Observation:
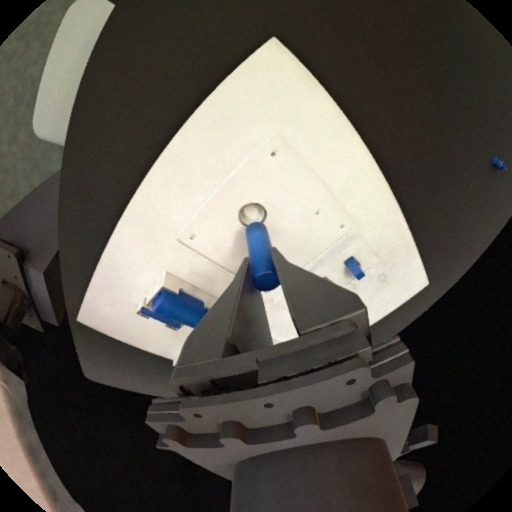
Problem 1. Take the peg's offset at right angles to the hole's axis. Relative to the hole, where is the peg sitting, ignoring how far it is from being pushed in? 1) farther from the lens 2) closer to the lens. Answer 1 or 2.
1
